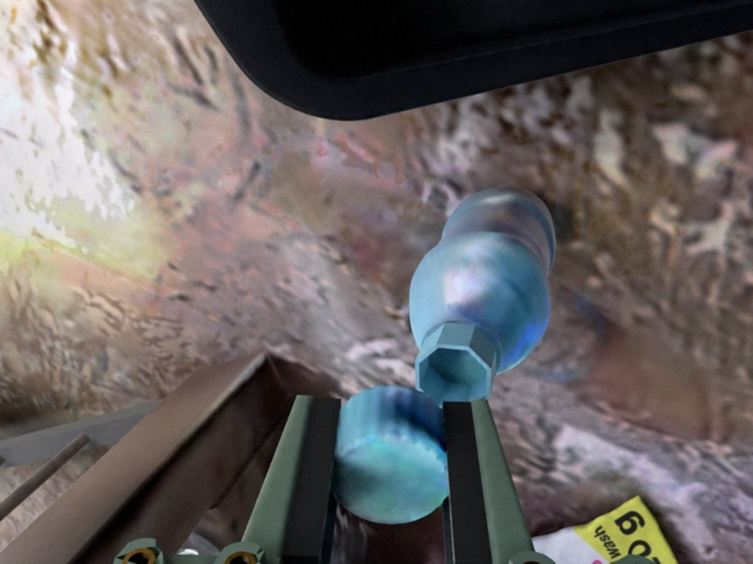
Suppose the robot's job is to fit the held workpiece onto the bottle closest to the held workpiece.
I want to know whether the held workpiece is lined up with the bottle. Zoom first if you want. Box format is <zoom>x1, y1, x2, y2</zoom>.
<zoom>270, 200, 550, 480</zoom>
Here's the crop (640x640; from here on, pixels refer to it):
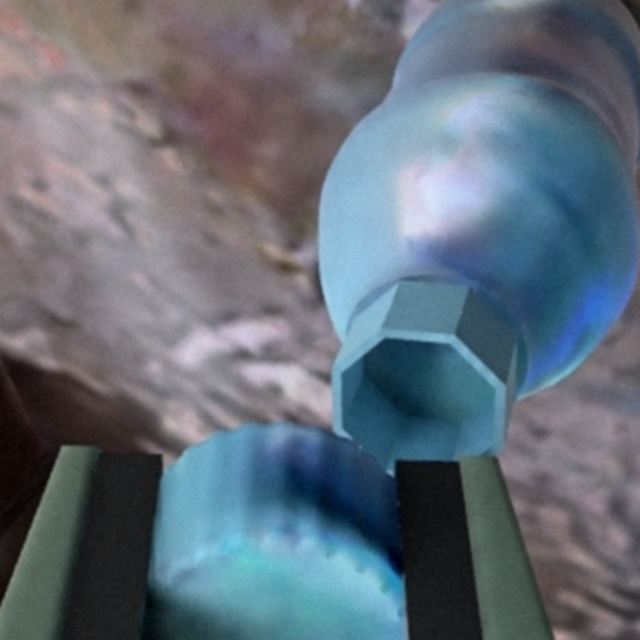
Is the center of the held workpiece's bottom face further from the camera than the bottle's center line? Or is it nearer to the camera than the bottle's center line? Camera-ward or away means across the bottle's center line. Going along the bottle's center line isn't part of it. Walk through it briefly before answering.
Leading end at (278, 524), bottle at (417, 409)
Gap along the axis ≈ 37.4 mm
Pushed straight on, it lands at (343, 375)
Its miss has a component of 4.1 px nearer to the camera
Scale that way ≈ 5.98 px/mm
Offset = 4.1 / 5.98 = 0.7 mm
So: Nearer
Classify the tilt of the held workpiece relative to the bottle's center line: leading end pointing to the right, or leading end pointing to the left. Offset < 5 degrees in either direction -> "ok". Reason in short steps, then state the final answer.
Leading end at (278, 524)
10 mm back along its center line: (276, 584)
If it were straight, that would be at (256, 574)
The difference has a component of 22.0 px to the right
At about 8.81 px/mm, that's 22.0 / 8.81 = 2.5 mm
Its rear end leans asin(2.5 / 10) = 14° that way, so its leading end points to the left
So: Left
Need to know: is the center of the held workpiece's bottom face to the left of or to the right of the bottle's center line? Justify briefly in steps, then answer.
Leading end at (278, 524), bottle at (417, 409)
Gap along the axis ≈ 37.4 mm
Pushed straight on, it lands at (343, 375)
Its miss has a component of 81.3 px to the left
Scale that way ≈ 7.06 px/mm
Offset = 81.3 / 7.06 = 11.5 mm
So: Left
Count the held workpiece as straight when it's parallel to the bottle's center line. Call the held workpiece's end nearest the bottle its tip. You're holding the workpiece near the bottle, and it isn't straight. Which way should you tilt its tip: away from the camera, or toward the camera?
away
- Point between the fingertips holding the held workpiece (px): (277, 530)
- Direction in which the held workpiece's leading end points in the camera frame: [0.04, -0.48, 0.88]
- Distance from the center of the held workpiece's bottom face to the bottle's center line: 11.5 mm
